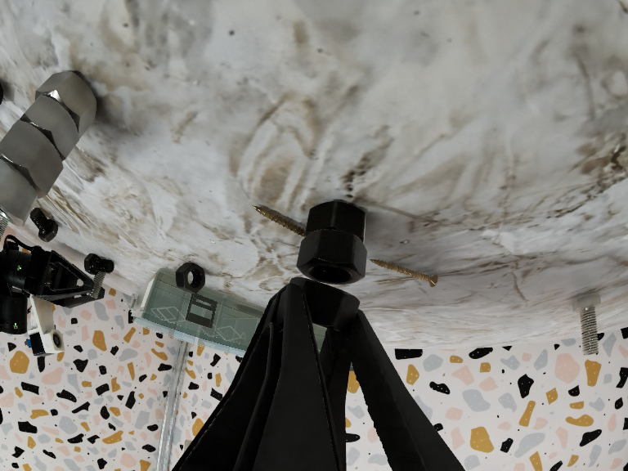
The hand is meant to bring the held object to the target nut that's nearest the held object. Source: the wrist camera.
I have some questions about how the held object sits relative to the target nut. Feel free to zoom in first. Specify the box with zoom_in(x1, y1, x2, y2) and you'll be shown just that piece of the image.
zoom_in(260, 210, 390, 340)
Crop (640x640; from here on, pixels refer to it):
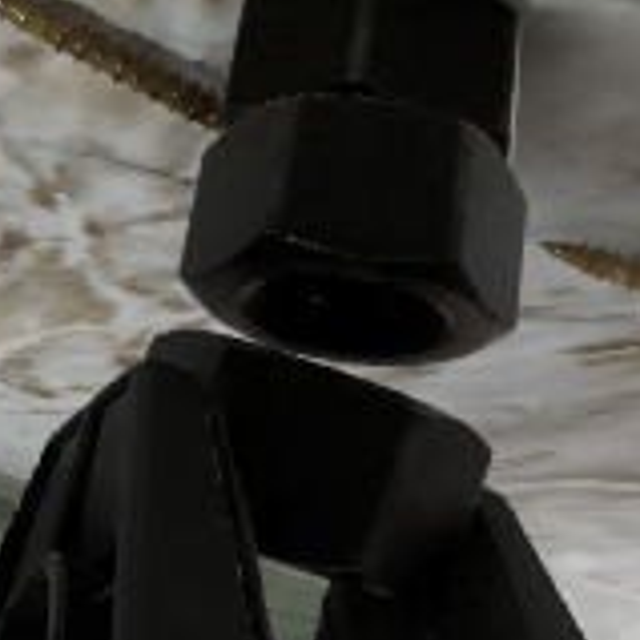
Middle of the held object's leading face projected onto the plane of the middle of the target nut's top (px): (338, 310)
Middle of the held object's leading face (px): (327, 380)
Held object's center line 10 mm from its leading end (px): (277, 522)

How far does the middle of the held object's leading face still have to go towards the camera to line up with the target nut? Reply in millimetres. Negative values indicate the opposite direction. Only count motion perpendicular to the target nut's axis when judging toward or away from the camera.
-1.6

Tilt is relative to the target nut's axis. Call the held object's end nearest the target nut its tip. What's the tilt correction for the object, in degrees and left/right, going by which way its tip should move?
10.5° left

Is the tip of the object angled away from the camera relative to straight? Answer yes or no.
no

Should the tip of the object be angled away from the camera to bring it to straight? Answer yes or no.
yes
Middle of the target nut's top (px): (345, 319)
